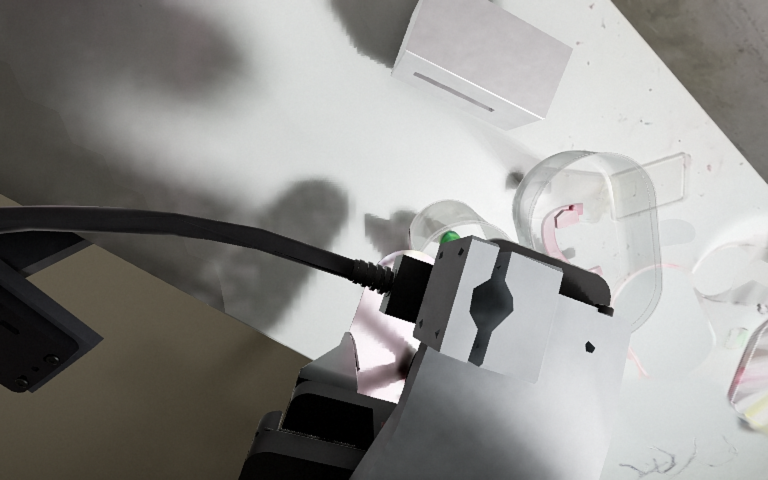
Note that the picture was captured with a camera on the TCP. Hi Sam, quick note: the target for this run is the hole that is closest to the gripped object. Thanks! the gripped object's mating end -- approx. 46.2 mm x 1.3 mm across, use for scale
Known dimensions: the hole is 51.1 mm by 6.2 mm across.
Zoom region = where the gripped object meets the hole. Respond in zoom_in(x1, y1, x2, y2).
zoom_in(200, 10, 630, 440)
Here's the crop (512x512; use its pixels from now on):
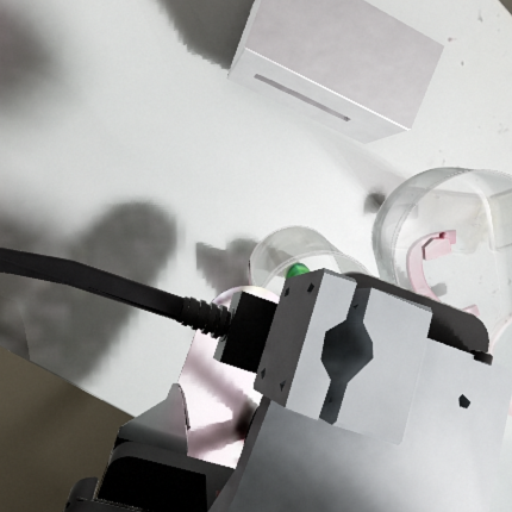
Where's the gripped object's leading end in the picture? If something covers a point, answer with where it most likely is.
(263, 287)
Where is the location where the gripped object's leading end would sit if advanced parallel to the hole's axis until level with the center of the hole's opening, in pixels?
(334, 106)
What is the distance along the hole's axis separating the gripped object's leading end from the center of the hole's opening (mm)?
90.9 mm
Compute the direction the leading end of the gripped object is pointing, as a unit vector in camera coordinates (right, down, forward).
[0.34, -0.94, -0.07]
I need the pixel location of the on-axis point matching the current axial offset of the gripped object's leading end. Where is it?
(235, 276)
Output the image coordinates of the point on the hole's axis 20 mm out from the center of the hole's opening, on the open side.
(288, 138)
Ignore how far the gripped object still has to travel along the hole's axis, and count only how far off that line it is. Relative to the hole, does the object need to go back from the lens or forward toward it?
Back from the lens, 2.8 mm.
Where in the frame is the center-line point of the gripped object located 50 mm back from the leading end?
(228, 383)
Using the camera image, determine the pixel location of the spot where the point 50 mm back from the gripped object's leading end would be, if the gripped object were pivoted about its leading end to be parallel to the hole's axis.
(227, 382)
